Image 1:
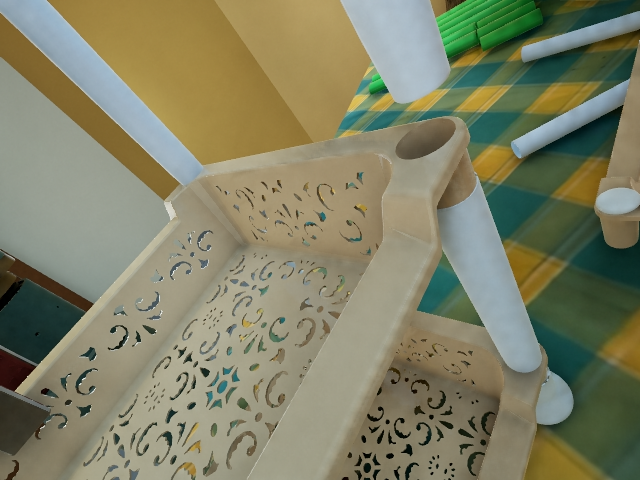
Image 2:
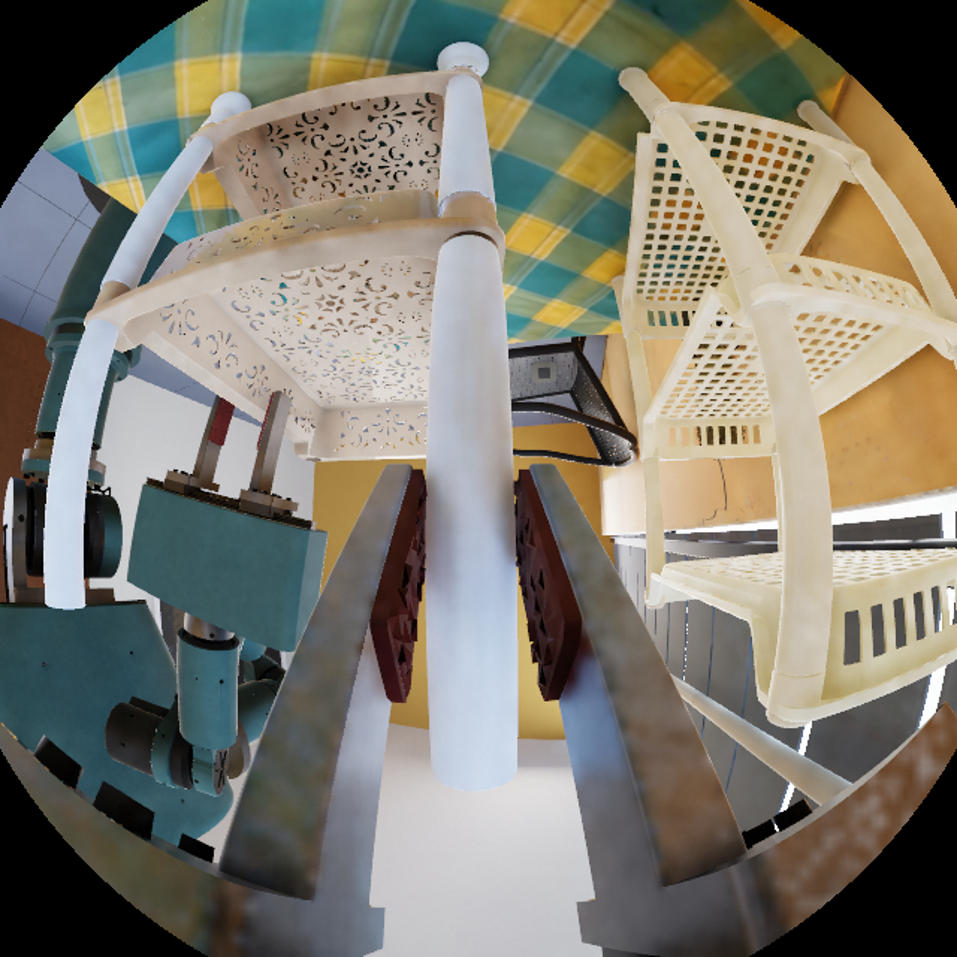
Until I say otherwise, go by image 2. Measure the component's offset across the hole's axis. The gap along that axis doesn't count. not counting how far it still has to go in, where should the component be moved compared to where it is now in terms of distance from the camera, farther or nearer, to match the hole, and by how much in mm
farther, 8.8 mm

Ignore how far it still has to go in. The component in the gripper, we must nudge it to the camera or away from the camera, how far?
Away from the camera, 8.8 mm.

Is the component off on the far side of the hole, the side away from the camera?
No
